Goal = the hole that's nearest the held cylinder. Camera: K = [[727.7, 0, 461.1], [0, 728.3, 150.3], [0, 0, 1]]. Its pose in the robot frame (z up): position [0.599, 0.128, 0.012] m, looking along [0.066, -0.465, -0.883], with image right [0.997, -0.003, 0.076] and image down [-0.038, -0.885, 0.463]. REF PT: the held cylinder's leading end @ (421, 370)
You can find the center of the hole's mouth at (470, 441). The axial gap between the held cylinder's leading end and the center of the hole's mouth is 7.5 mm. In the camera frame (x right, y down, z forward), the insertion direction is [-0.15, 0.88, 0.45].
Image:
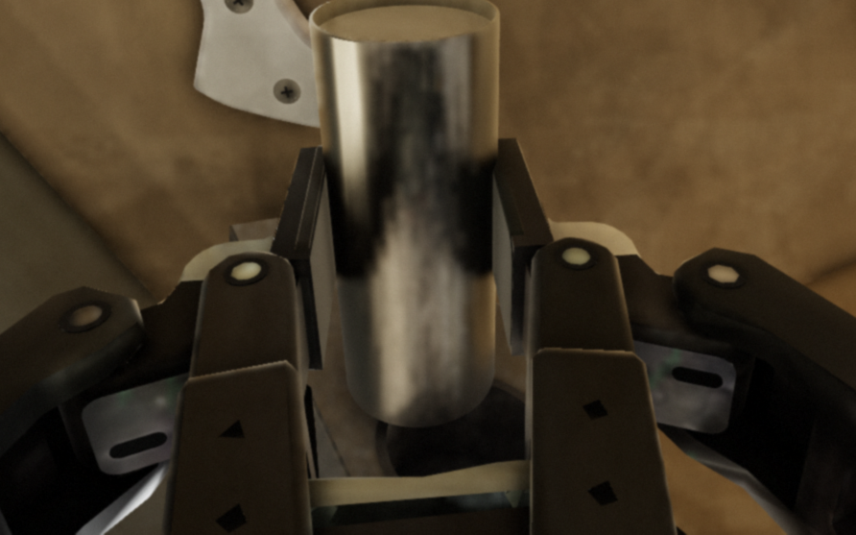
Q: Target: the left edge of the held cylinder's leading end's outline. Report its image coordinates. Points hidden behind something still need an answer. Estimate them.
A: (349, 364)
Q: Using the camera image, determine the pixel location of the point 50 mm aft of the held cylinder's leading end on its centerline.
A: (411, 161)
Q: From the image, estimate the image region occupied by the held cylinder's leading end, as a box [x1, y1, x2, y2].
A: [346, 322, 494, 427]
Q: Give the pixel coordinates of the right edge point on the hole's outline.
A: (552, 458)
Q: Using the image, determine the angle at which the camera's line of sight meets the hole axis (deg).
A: 42 degrees
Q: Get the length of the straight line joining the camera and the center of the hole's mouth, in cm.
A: 16.0 cm
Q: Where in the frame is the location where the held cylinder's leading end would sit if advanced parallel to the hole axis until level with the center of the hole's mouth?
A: (416, 396)
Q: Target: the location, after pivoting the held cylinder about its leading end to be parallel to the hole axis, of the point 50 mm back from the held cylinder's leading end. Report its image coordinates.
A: (454, 164)
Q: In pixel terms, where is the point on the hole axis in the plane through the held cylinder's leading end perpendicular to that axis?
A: (475, 415)
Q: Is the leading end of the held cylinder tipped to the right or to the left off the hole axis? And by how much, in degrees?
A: right, 9 degrees
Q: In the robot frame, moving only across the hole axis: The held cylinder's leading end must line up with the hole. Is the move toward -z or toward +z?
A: +z
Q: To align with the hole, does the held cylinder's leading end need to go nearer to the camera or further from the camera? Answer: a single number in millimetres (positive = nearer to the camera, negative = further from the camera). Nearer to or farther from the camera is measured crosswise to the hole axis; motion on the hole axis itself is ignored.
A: 9.2
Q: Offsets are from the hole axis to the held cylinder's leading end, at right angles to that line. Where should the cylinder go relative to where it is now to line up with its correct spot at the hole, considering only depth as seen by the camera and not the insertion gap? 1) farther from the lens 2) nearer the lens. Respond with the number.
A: 2
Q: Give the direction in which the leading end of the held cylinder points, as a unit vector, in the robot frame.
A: [0.00, -1.00, 0.02]
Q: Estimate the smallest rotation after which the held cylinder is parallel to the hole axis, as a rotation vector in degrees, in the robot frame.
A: [1, 0, -9]
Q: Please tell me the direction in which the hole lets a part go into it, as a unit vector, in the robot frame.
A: [-0.15, -0.99, 0.00]
